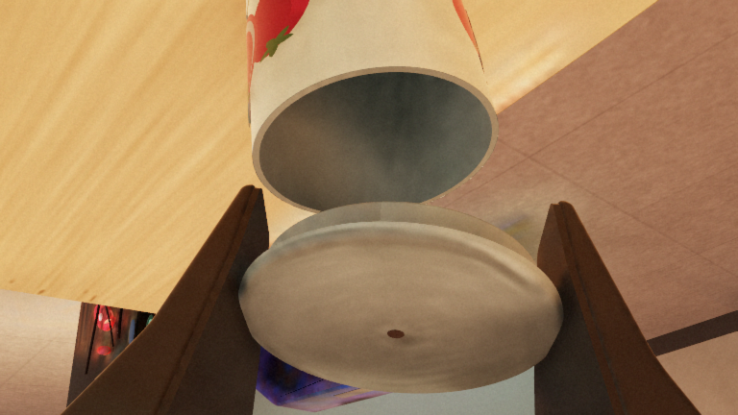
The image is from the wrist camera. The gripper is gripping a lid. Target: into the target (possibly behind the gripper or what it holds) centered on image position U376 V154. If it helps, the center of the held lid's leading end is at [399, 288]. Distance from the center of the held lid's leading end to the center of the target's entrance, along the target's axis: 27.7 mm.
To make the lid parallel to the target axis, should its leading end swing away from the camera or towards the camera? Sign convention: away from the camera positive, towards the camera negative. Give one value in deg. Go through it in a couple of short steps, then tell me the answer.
If it were straight, the lid would be seen about 68° from end-on
It's seen about 58° from end-on
Its rear end leans 68 - 58 = 10° towards the camera, so its leading end points away from the camera
=> -10

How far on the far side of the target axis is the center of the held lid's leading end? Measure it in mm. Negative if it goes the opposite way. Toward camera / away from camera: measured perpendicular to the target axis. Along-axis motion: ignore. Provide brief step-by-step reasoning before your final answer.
Leading end at [399, 288], target at [376, 154]
Gap along the axis ≈ 27.7 mm
Pushed straight in, it lands at [375, 142]
Its miss has a component of 12.2 px towards the camera
Scale that way ≈ 3.32 px/mm
Offset = 12.2 / 3.32 = 3.7 mm
=> -3.7

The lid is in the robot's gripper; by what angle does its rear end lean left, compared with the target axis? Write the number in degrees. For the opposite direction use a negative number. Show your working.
Leading end at [399, 288]
10 mm back along its center line: [395, 349]
If it were straight, that would be at [410, 352]
The difference has a component of 13.6 px left
At about 7.06 px/mm, that's 13.6 / 7.06 = 1.9 mm
Its rear end leans asin(1.9 / 10) = 11° that way, so its leading end points right
=> 11
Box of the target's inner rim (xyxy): [258, 71, 491, 214]
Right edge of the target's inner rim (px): [492, 135]
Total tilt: 15 degrees
